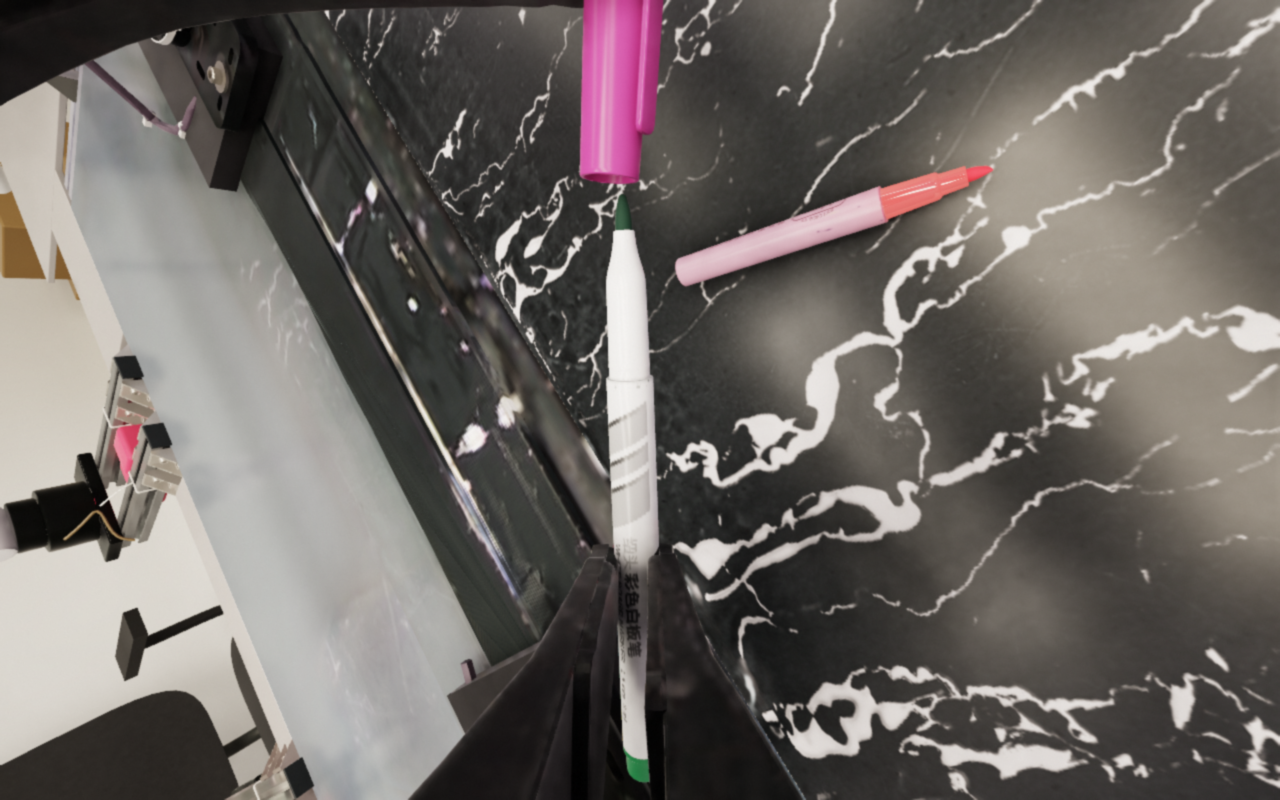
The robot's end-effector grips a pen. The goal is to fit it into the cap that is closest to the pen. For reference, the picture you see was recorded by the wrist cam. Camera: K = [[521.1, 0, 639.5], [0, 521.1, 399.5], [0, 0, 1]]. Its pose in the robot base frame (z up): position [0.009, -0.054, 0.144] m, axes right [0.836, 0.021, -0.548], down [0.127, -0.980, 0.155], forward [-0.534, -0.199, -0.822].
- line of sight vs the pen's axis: 81°
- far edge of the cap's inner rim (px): (609, 182)
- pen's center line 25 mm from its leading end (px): (627, 323)

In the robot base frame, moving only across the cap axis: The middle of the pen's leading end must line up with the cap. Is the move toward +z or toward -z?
+z

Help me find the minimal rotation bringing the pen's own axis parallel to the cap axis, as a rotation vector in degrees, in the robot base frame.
[-2, 0, -5]

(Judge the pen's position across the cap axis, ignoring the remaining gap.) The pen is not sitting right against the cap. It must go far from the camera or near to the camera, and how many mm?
Near to the camera, by 6 mm.

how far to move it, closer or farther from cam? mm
closer, 6 mm

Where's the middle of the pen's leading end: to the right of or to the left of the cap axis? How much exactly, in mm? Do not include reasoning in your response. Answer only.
3 mm right

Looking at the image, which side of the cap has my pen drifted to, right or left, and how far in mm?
Right, 3 mm
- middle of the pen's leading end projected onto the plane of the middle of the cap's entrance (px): (622, 184)

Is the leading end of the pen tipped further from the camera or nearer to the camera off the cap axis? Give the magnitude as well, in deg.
1° further
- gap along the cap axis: 2 mm

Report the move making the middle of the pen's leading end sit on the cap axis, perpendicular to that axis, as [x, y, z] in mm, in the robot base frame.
[1.3, -0.2, 6.1]
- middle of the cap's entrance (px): (609, 178)
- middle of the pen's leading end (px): (622, 193)
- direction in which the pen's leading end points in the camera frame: [-0.03, -0.97, -0.22]
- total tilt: 6°
